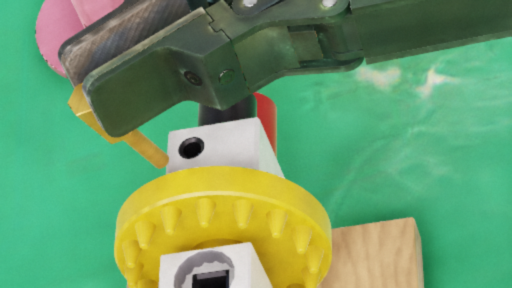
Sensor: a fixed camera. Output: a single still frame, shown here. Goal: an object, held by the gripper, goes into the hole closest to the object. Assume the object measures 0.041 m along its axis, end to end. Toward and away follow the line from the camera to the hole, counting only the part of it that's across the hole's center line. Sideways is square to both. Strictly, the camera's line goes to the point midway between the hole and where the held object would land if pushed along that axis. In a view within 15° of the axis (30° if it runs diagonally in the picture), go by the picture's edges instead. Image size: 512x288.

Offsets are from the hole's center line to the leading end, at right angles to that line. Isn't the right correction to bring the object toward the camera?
No
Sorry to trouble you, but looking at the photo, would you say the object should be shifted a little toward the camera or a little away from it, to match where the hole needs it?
away
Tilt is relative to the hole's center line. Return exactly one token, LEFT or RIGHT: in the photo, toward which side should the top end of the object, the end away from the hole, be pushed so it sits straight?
RIGHT
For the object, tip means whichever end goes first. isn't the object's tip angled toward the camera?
no
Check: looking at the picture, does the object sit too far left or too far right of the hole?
Too far left
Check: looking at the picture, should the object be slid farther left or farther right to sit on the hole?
Farther right
